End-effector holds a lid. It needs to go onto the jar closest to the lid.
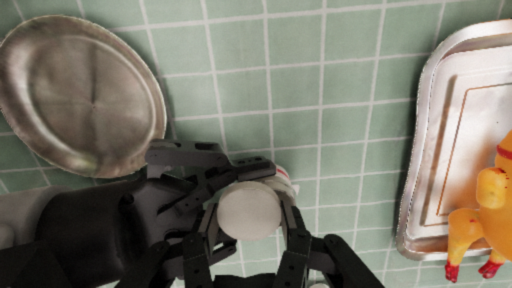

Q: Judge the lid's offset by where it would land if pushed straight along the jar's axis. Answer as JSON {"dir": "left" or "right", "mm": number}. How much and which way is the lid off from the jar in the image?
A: {"dir": "left", "mm": 18}
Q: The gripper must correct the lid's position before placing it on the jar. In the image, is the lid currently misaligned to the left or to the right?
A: To the left
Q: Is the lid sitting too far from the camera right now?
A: No
